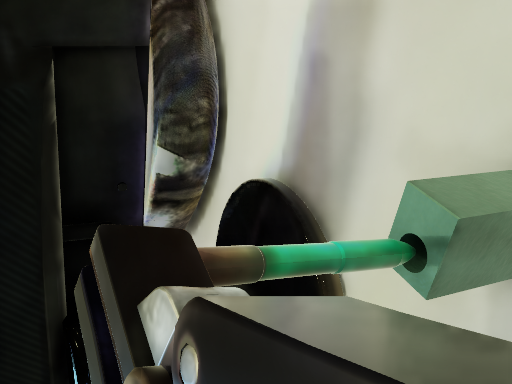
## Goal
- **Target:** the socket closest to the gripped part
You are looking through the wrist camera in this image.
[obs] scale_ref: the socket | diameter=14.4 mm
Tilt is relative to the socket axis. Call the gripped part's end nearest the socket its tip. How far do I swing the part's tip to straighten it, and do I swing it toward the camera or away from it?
13°, toward the camera

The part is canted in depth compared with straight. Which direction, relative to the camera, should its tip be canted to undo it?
Toward the camera

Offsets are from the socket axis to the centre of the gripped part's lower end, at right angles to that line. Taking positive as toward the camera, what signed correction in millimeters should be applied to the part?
-1.8 mm

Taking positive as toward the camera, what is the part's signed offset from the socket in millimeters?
+1.8 mm

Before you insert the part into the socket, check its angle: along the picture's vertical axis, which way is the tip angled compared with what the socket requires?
Down

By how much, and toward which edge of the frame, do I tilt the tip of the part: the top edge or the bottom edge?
4° toward the top edge

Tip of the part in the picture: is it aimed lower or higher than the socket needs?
lower
